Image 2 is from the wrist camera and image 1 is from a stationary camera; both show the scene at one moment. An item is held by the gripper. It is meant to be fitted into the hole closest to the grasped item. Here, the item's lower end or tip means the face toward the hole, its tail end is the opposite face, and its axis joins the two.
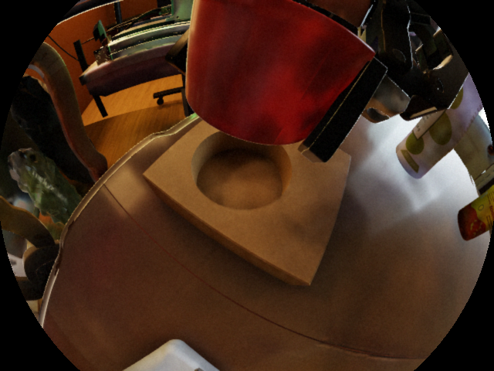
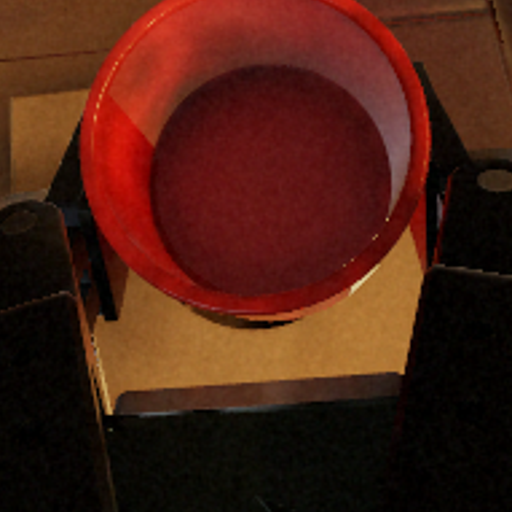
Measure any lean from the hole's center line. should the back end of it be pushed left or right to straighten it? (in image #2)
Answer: right
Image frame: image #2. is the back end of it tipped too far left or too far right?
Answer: left
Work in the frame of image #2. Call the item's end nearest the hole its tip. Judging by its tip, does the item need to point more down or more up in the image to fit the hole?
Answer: down
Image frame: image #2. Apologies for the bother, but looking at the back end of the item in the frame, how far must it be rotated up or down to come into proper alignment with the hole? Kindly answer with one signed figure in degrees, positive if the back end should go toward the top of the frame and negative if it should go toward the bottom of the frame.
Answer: +4°
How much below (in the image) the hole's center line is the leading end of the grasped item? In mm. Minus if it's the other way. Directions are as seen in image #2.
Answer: +3.5
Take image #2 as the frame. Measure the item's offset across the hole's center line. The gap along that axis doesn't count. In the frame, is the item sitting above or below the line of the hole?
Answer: Below
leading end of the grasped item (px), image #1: (254, 95)
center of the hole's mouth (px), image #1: (242, 161)
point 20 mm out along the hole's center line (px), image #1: (245, 132)
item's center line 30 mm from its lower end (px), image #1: (284, 20)
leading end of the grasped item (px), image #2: (268, 181)
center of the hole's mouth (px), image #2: (251, 211)
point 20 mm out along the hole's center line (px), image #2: (257, 187)
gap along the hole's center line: 36.3 mm
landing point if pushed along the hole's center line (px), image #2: (254, 226)
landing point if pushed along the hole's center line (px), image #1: (245, 156)
